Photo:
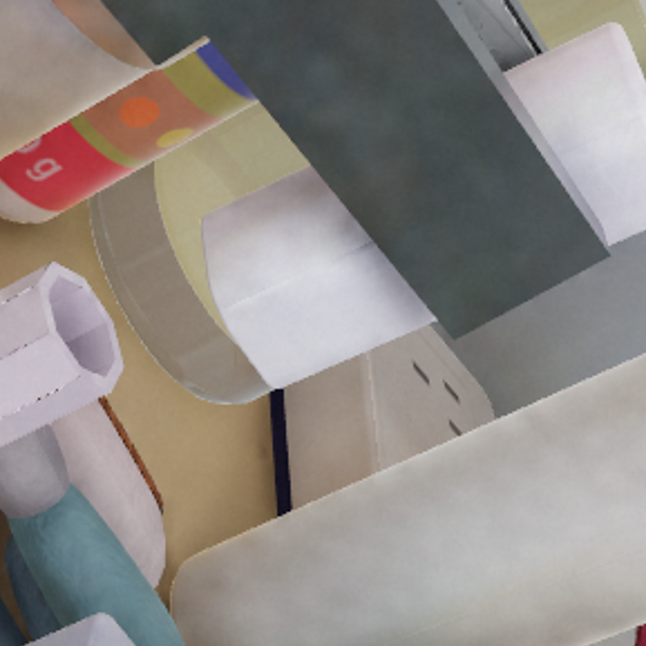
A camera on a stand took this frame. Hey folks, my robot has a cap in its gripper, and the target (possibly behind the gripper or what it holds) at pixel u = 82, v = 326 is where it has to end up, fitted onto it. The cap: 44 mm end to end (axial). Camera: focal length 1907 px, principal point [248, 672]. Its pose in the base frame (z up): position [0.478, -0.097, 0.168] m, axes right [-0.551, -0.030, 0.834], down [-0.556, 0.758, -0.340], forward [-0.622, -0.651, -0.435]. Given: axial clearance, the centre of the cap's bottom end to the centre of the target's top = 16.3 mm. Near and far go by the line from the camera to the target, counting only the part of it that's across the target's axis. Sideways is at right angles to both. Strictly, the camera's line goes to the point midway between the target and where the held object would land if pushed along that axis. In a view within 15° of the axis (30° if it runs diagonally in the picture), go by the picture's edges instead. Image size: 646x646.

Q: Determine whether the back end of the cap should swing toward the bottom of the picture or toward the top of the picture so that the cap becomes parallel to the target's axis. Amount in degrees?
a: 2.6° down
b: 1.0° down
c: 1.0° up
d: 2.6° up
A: d
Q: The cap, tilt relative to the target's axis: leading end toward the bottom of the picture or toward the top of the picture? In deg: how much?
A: Up, 2.6°
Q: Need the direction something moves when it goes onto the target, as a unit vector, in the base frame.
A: [0.00, 0.00, -1.00]
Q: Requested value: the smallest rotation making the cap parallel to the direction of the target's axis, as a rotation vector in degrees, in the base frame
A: [-5, 6, 0]
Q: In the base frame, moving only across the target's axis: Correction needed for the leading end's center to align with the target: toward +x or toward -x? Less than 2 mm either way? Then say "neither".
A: +x
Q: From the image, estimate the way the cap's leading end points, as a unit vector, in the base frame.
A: [0.10, 0.08, -0.99]
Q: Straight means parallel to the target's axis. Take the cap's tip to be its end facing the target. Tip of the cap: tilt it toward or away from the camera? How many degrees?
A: Away, 7.0°
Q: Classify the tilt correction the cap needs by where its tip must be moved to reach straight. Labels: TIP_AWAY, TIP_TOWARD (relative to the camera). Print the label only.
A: TIP_AWAY
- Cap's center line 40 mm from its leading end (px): [620, 130]
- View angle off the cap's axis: 75.6°
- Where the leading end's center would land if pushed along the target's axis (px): [108, 370]
